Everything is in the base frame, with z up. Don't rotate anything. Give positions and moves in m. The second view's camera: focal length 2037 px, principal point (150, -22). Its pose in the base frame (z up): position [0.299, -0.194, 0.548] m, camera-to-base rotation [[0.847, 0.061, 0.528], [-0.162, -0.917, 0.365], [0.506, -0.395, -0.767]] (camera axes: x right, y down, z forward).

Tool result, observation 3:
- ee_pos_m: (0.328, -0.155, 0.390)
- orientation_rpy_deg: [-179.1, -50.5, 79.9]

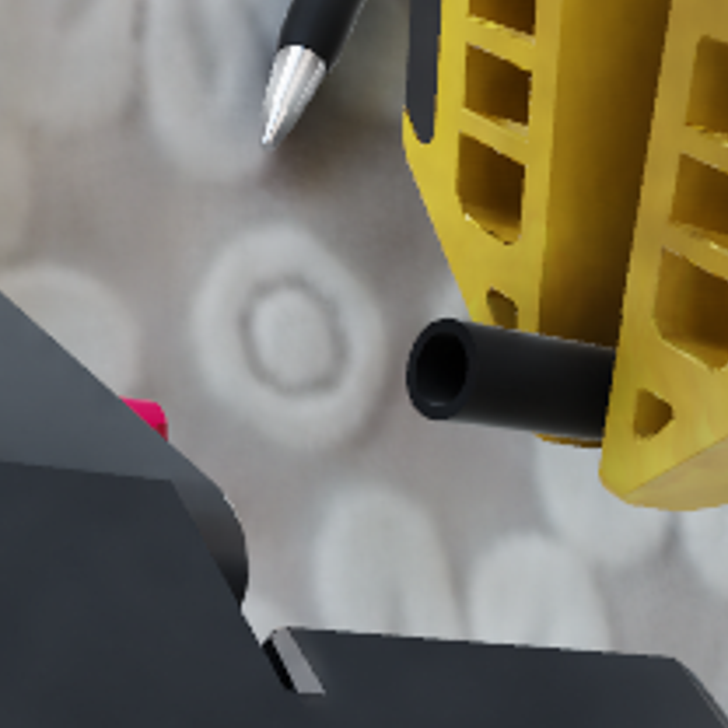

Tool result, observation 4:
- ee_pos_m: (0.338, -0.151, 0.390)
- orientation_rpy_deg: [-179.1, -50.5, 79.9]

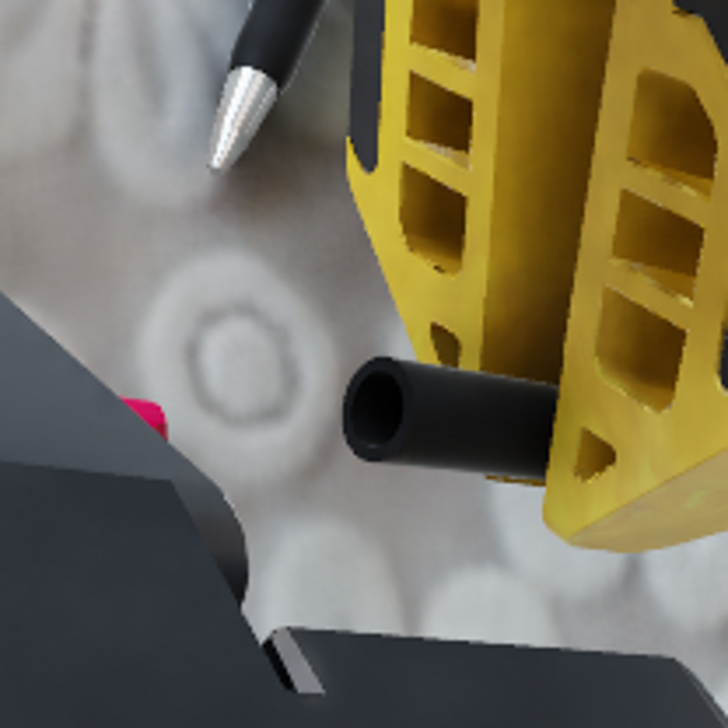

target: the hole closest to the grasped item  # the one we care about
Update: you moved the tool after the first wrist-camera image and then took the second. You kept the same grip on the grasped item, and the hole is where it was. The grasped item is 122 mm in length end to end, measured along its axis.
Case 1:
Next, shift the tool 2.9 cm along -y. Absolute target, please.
(0.338, -0.180, 0.390)

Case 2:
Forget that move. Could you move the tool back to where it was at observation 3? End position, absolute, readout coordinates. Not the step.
(0.328, -0.155, 0.390)

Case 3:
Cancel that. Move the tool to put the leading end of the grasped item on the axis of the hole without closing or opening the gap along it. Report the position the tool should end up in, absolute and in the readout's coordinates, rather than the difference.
(0.339, -0.144, 0.389)
